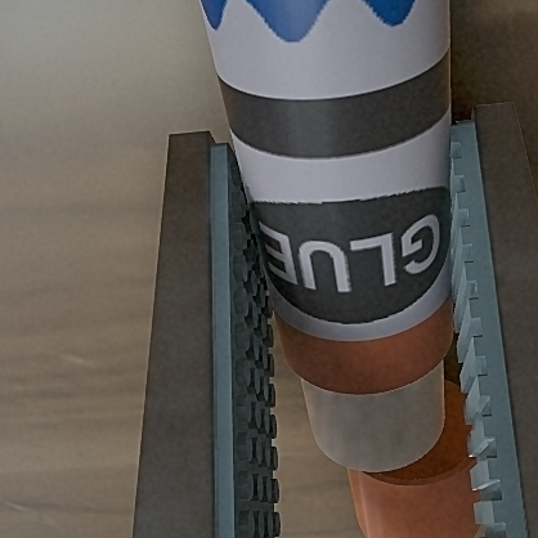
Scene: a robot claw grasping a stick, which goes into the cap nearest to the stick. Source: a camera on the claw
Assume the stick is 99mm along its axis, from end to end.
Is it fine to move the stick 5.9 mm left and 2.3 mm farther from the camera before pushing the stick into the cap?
No. That move goes the wrong way. Shift the stick 5.9 mm right and 2.3 mm farther from the camera. Then guide it straight in.
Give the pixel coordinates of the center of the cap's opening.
x=412, y=426
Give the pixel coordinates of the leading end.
x=377, y=417
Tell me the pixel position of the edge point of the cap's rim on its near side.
x=420, y=479
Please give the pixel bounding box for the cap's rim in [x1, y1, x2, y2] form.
[349, 379, 478, 478]
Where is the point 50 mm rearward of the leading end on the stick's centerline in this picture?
x=345, y=155
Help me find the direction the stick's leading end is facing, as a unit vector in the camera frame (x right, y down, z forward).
[0.09, 0.74, 0.66]
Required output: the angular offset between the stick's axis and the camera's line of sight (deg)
41 degrees
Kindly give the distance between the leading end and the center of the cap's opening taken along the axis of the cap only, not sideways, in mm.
5.8 mm
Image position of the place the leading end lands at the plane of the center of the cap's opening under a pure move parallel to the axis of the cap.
x=380, y=439
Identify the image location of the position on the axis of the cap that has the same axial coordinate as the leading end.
x=410, y=403
